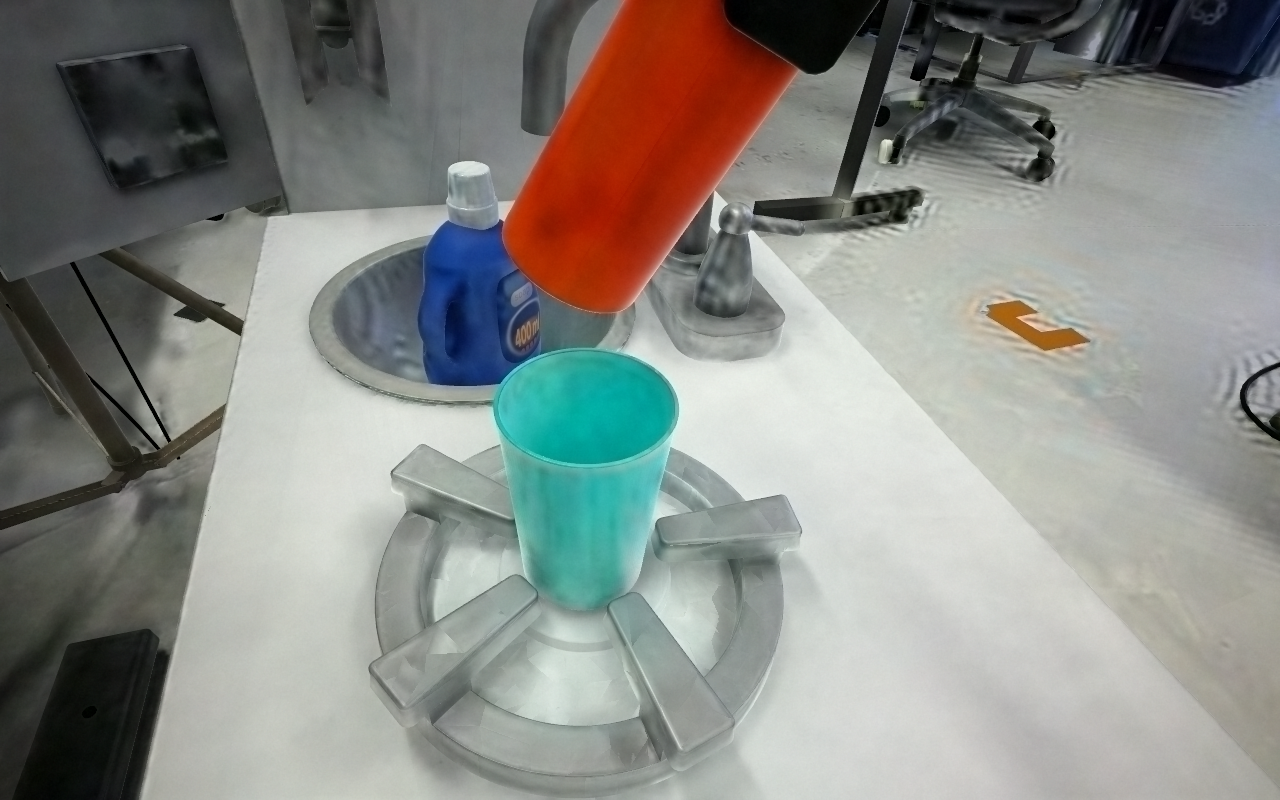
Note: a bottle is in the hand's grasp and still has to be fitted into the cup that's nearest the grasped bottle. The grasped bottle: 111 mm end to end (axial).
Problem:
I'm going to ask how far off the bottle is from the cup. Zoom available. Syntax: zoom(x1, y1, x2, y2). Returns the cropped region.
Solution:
zoom(200, 0, 990, 790)
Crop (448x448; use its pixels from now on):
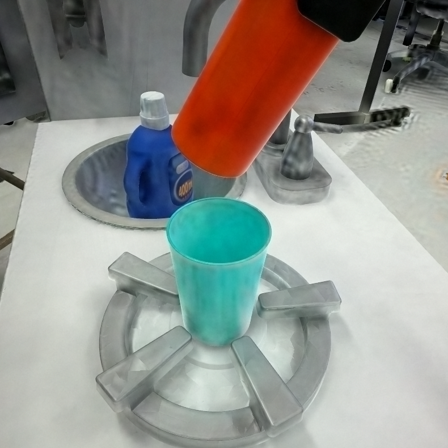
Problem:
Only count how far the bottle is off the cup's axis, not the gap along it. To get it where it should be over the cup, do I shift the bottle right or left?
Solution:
right
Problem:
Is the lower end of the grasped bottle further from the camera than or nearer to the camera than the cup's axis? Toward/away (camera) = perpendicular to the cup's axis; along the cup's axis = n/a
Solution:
Further
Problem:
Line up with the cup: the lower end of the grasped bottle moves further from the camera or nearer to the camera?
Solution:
Nearer
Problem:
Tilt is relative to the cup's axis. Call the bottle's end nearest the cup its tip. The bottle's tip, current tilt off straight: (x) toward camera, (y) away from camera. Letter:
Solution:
y
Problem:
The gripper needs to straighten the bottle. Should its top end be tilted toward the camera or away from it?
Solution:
away
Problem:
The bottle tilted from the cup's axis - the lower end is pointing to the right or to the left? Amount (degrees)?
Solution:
26.1° left
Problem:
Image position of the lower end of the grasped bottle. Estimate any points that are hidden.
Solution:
(209, 149)
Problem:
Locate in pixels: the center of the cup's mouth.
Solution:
(219, 227)
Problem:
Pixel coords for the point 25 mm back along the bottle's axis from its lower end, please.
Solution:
(238, 100)
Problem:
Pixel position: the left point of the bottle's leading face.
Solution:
(170, 131)
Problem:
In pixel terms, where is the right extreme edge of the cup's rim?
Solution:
(269, 228)
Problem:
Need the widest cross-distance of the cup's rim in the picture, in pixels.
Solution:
99
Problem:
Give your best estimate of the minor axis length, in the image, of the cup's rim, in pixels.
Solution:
64
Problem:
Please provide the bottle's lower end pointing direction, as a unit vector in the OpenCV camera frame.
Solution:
[-0.51, 0.64, 0.58]
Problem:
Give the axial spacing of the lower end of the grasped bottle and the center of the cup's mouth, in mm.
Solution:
35
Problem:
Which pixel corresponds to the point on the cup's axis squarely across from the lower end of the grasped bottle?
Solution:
(221, 161)
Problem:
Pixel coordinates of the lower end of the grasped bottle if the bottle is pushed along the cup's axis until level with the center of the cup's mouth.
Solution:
(209, 214)
